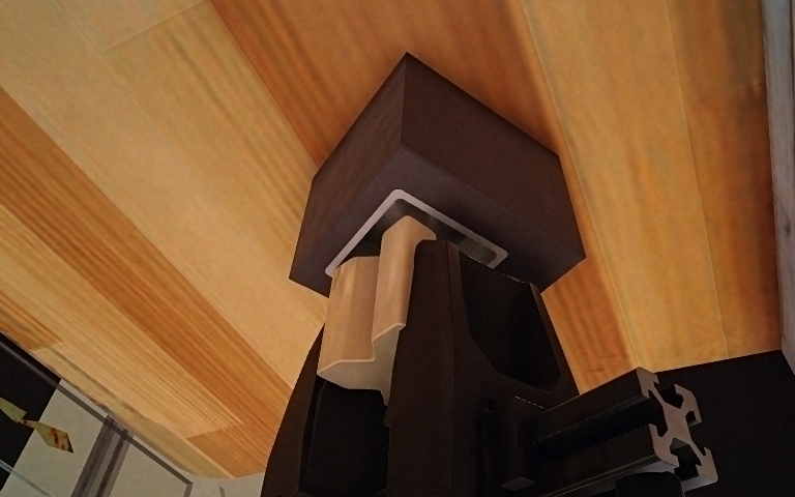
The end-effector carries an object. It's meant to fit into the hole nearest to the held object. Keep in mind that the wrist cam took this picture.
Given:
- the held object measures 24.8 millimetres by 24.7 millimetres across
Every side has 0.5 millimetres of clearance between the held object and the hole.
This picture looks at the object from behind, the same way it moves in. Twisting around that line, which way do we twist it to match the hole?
Counterclockwise.
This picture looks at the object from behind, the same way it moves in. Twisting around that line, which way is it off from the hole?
Clockwise.
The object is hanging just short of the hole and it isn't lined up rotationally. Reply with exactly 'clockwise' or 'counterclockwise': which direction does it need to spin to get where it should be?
counterclockwise
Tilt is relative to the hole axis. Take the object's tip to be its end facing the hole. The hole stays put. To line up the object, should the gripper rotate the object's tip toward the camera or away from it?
Rotate the tip 7° away from the camera.
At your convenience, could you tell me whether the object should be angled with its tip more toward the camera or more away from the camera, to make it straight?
Away
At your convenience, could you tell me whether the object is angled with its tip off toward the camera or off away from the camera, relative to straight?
Toward
